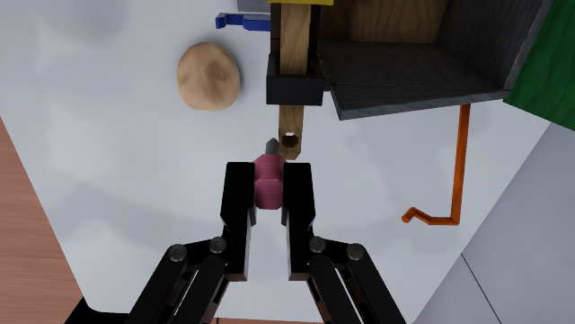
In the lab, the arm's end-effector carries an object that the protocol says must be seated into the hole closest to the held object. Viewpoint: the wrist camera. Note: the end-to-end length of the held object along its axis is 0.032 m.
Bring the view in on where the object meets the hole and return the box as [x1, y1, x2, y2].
[230, 100, 330, 200]
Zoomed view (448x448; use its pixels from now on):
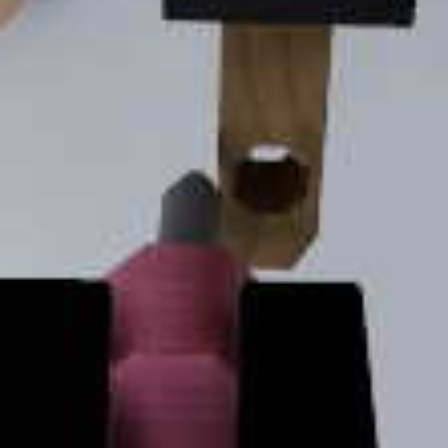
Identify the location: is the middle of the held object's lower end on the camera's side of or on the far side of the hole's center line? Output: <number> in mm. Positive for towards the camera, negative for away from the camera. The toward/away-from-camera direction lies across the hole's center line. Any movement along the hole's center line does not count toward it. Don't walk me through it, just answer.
1
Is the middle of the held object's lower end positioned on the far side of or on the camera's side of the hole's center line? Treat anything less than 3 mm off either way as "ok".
ok
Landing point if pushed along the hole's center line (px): (195, 172)
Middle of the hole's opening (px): (270, 180)
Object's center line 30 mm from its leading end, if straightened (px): (185, 412)
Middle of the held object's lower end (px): (195, 179)
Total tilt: 1 deg
